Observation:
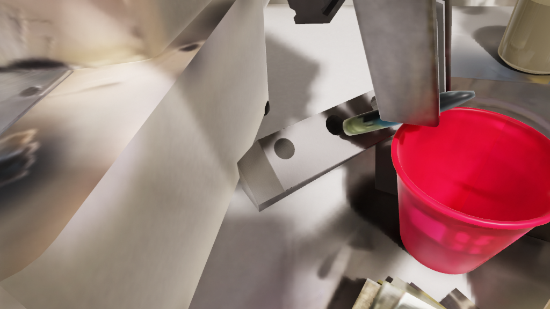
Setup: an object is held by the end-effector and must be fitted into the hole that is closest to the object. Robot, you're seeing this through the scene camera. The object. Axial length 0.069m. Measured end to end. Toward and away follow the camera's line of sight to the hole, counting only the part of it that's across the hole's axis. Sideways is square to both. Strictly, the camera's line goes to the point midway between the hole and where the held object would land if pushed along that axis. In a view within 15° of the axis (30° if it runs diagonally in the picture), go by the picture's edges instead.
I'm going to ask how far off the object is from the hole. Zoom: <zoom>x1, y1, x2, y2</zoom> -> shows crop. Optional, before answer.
<zoom>300, 90, 400, 190</zoom>
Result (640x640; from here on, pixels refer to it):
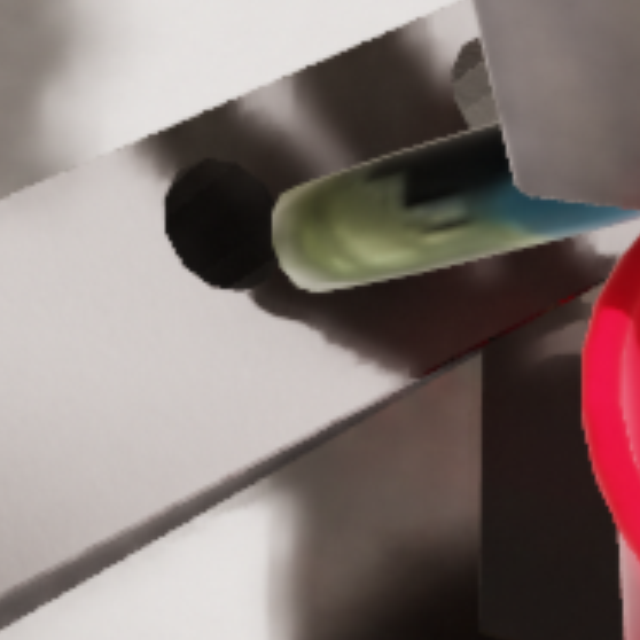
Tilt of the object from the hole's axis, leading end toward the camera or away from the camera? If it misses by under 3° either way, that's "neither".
toward
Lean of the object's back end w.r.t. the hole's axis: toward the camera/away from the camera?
away
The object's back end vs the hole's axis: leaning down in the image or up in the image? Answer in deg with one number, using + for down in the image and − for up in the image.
15
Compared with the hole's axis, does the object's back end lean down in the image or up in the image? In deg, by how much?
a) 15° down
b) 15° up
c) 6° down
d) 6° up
a
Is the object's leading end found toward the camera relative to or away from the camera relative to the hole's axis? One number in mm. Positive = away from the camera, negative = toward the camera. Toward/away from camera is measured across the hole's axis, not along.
0
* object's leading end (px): [306, 239]
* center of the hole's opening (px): [224, 224]
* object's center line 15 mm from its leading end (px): [439, 203]
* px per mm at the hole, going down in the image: 10.8
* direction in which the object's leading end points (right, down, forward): [-0.58, 0.14, 0.80]
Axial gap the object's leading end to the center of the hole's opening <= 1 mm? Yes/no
no
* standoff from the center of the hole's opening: 9 mm
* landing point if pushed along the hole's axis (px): [260, 271]
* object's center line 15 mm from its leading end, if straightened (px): [397, 178]
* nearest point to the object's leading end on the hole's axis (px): [269, 191]
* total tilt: 18°
